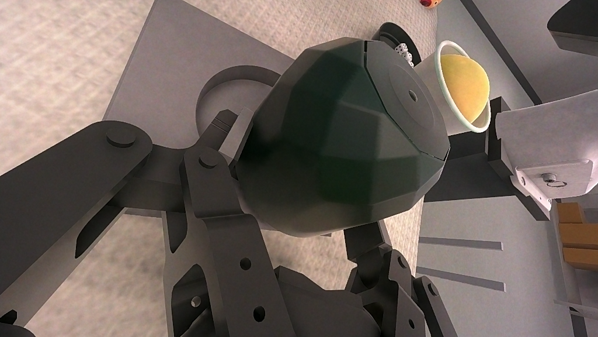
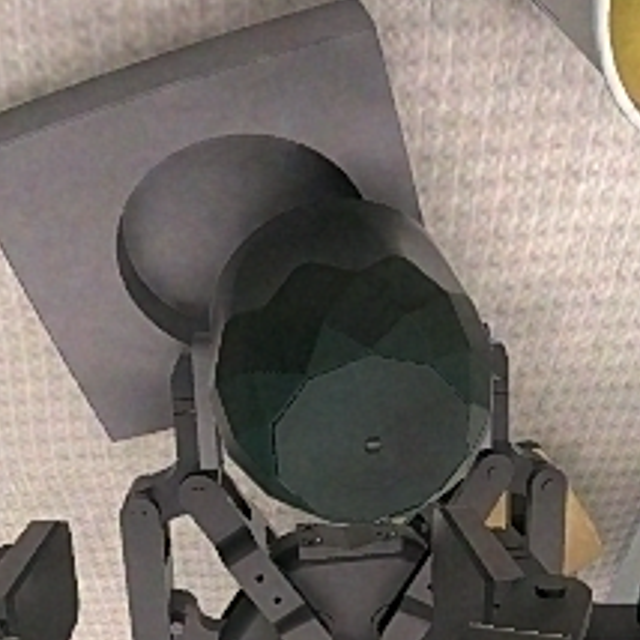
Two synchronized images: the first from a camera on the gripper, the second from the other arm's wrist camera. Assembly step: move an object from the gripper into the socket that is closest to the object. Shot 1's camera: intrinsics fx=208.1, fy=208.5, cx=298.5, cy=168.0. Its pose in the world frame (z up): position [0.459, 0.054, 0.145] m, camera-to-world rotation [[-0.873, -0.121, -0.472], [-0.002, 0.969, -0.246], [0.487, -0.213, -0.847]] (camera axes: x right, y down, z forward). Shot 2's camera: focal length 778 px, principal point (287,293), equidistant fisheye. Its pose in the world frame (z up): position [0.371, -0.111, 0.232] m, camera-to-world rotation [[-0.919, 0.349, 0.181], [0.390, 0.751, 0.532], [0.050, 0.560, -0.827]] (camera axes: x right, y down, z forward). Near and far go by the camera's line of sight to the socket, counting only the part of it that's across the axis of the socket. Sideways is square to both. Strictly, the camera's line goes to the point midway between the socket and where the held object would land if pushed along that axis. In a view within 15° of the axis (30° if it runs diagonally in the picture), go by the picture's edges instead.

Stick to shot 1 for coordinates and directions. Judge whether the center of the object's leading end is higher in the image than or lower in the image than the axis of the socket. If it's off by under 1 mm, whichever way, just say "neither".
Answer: Lower
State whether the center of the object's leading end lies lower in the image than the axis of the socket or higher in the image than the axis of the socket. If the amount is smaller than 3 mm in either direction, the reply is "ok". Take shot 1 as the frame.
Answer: Lower
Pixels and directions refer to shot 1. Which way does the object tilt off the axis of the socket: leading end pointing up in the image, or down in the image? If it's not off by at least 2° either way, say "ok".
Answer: Down
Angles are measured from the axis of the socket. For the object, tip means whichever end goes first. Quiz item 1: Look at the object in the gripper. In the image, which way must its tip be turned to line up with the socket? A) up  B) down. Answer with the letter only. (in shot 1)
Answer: A
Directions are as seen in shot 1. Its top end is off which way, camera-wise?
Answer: Away from the camera.
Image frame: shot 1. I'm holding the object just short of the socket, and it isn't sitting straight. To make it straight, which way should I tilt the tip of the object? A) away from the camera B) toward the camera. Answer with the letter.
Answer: A
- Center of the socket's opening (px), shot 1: (267,124)
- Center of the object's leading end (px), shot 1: (300,167)
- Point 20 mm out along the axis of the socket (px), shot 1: (280,109)
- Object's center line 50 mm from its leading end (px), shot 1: (371,121)
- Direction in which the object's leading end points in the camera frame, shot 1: [-0.55, 0.36, 0.75]
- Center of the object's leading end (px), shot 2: (337,319)
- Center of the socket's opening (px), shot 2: (245,254)
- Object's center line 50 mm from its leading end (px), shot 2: (361,407)
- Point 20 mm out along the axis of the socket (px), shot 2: (246,292)
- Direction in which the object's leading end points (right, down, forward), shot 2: [-0.06, -0.40, 0.92]
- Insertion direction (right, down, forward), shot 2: [-0.05, -0.56, 0.83]
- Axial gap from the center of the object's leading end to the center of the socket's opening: 9.6 mm
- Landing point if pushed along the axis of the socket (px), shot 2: (334,301)
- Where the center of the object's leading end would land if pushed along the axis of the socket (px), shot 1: (292,171)
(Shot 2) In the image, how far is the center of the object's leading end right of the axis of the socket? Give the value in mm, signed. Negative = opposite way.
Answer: 25.2
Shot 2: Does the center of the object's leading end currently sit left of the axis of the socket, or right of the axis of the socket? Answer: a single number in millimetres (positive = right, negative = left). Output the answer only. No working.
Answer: 25.2
